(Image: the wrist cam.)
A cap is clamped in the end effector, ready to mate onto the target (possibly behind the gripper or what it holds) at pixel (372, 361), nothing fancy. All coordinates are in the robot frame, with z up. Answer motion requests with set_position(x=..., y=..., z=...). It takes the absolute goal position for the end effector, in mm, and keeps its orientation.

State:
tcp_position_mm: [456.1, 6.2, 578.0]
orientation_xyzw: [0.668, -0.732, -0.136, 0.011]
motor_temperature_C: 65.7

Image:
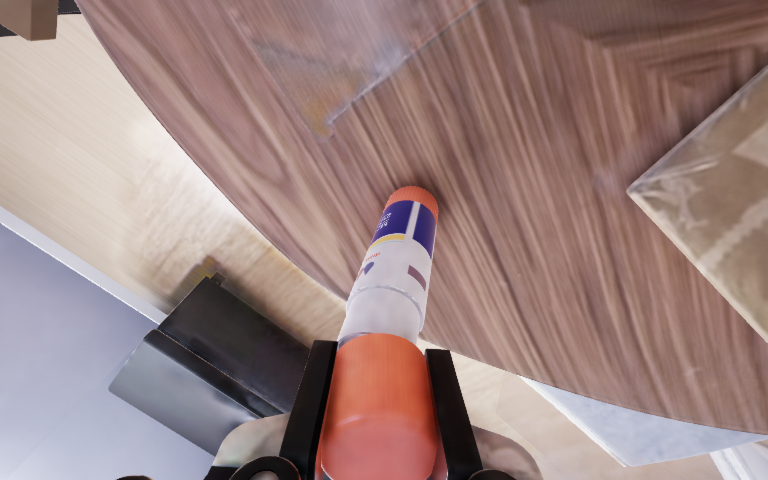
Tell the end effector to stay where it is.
set_position(x=456.1, y=6.2, z=578.0)
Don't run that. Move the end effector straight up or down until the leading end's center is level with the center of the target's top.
set_position(x=456.1, y=6.2, z=573.3)
